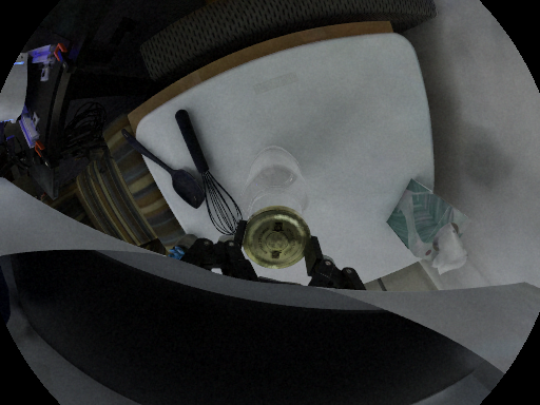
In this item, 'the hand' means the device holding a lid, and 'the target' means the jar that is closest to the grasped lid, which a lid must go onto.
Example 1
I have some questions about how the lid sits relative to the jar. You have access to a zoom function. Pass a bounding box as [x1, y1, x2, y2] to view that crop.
[210, 140, 350, 280]
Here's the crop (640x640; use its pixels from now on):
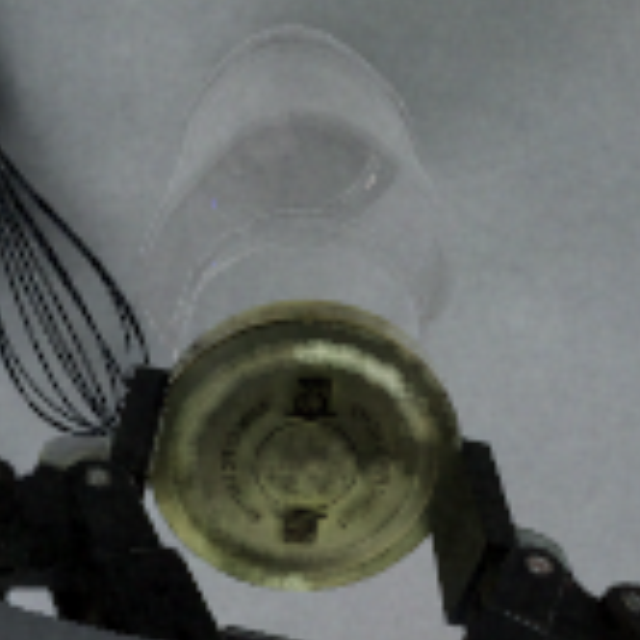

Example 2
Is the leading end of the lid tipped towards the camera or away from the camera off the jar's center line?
Away

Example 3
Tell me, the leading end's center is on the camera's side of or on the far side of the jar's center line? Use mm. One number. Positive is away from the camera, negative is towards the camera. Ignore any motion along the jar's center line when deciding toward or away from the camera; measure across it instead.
8.5

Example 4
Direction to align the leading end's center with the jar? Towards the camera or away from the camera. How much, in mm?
Towards, 8.5 mm
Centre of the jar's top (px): [301, 355]
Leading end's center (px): [303, 441]
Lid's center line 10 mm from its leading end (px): [305, 465]
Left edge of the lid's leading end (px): [151, 446]
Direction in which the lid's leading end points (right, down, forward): [-0.01, -0.33, 0.94]
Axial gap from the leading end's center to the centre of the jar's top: 21.6 mm
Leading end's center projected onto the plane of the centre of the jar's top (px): [302, 386]
